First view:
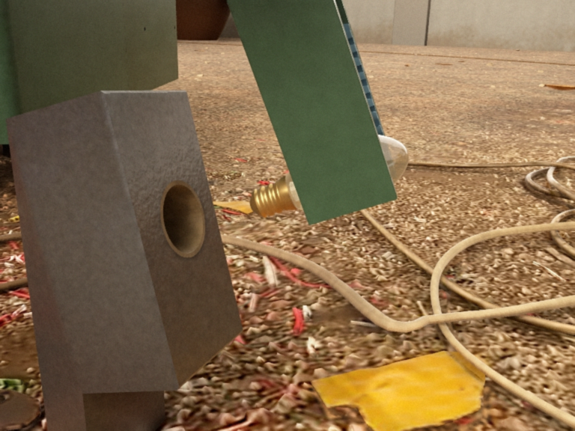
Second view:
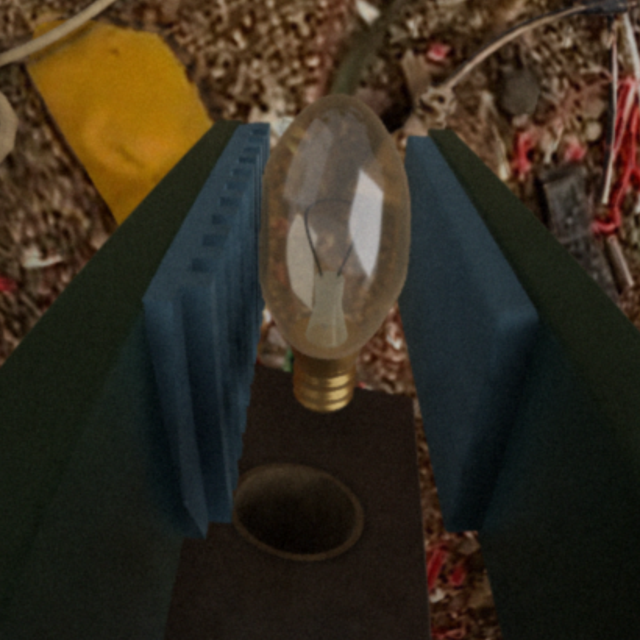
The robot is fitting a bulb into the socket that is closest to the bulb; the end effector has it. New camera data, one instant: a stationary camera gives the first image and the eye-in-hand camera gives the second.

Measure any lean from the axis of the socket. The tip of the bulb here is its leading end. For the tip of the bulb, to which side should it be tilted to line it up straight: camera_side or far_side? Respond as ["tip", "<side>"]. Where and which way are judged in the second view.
["tip", "camera_side"]

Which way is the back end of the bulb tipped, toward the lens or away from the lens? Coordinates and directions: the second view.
Toward the lens

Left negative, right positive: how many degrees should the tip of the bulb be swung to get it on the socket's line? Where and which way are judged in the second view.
-7.9°

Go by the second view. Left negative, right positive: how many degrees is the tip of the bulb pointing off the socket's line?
7.9°

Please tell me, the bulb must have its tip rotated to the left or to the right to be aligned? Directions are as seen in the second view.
To the left.
